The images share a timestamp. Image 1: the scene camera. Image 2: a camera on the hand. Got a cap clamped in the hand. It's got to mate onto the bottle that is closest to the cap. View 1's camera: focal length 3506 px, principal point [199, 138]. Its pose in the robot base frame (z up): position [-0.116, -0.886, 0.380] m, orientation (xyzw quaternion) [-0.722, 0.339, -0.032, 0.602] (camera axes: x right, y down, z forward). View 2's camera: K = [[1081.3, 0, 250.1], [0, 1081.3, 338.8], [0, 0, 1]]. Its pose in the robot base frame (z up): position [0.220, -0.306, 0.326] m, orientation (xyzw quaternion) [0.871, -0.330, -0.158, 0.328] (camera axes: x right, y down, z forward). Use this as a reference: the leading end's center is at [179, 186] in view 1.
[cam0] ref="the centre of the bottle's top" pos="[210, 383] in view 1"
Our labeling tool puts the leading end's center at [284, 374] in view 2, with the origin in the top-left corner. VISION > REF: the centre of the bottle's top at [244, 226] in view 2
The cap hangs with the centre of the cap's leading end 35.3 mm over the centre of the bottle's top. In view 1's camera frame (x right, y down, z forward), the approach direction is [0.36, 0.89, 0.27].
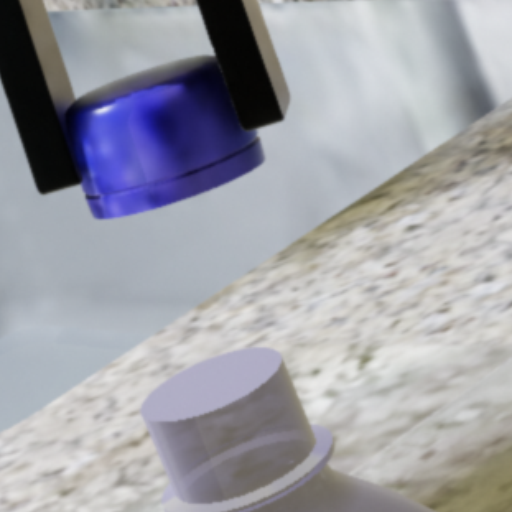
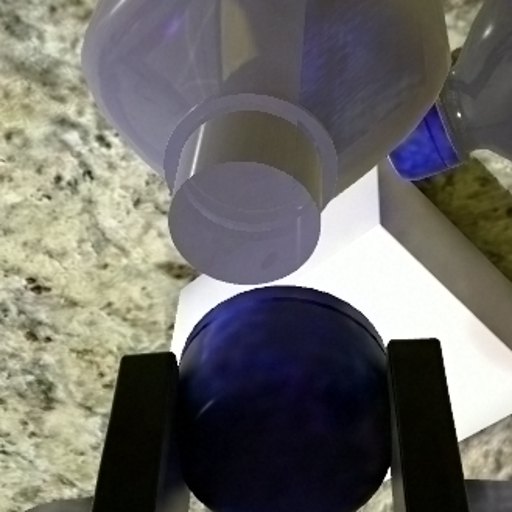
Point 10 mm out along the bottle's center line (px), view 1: [189, 332]
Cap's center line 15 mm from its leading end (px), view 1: [150, 102]
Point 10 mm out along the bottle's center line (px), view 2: [240, 263]
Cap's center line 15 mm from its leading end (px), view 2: [283, 440]
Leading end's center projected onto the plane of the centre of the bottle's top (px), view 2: [291, 229]
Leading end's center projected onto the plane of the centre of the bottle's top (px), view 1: [254, 370]

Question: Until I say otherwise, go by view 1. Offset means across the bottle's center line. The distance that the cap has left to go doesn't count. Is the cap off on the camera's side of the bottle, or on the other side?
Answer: the camera's side

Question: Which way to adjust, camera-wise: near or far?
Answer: Far.

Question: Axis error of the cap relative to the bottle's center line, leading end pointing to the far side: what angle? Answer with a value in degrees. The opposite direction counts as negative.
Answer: -8

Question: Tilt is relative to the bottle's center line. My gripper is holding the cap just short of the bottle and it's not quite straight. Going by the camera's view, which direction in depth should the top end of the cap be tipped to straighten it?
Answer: Toward the camera

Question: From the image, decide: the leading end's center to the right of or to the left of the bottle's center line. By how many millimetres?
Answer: Right, 7.7 mm

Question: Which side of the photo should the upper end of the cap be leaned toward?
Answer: The left.

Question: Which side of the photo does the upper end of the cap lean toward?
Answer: The right.
